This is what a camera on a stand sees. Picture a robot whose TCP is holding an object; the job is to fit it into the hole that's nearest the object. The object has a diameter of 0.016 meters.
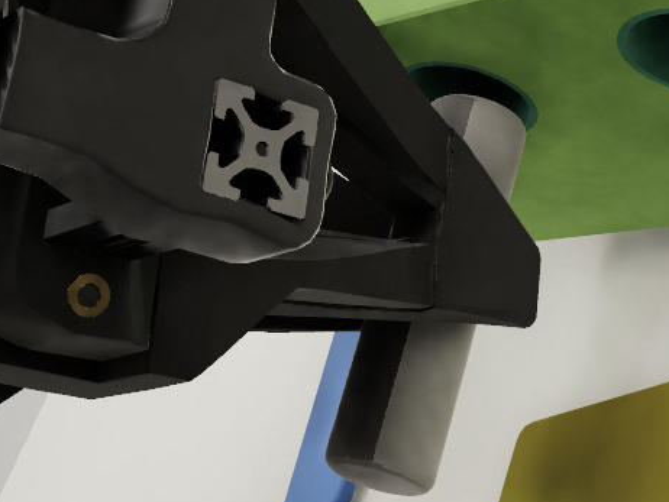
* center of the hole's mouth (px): (465, 100)
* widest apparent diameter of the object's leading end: 102 px
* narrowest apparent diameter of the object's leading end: 44 px
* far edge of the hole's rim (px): (458, 128)
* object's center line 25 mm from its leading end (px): (437, 261)
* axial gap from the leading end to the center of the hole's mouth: 0.0056 m
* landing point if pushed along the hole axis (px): (487, 84)
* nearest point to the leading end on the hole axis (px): (456, 130)
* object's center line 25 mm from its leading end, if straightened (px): (437, 260)

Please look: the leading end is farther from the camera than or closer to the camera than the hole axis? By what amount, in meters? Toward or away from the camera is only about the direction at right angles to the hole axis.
0.0075 m closer

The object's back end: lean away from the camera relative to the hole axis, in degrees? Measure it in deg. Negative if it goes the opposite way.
0

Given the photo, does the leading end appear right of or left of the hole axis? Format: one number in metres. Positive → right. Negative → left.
0.0026
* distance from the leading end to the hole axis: 0.0079 m
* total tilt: 0 deg
